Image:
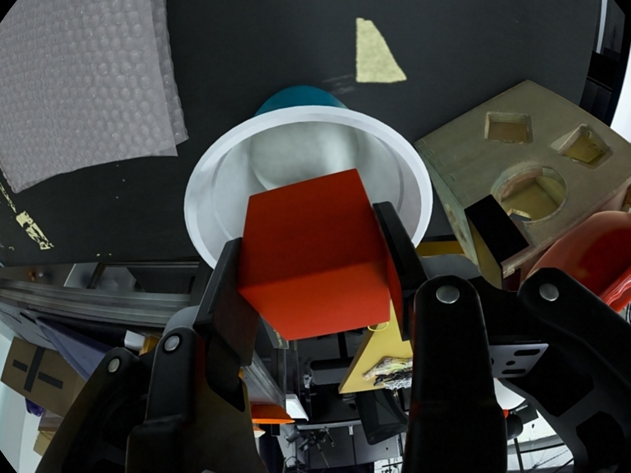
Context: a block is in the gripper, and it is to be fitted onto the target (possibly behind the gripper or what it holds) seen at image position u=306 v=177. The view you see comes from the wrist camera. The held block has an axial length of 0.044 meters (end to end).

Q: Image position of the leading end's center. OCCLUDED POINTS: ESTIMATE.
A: [314, 220]

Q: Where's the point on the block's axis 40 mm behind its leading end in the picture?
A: [324, 300]

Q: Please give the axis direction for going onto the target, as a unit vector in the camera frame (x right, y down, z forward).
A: [-0.07, -0.71, 0.70]

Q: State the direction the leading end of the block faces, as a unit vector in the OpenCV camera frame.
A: [-0.08, -0.72, 0.69]

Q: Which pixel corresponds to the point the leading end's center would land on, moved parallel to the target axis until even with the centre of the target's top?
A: [310, 183]

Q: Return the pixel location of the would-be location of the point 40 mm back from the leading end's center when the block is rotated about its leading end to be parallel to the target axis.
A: [323, 299]

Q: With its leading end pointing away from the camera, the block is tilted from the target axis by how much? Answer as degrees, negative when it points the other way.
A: -1

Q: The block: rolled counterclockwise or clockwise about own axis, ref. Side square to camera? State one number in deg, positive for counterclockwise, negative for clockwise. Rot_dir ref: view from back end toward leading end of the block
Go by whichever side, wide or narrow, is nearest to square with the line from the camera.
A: 9

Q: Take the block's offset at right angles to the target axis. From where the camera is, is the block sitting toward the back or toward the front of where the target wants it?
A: back

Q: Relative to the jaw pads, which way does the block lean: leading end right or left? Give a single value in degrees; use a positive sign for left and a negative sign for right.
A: 1

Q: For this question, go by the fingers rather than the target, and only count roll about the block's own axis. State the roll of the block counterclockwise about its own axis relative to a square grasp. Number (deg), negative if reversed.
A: -1
